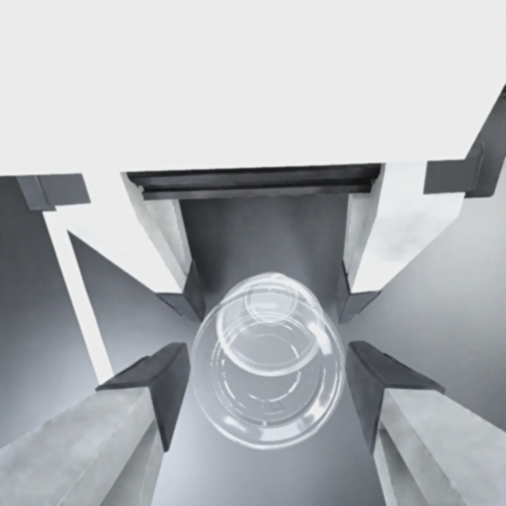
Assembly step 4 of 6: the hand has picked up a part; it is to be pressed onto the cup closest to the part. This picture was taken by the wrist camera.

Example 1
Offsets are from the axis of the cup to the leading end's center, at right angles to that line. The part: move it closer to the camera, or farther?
Farther
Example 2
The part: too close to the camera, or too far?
Too close
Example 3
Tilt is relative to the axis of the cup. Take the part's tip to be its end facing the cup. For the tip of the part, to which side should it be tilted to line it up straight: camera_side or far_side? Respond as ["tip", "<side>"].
["tip", "camera_side"]
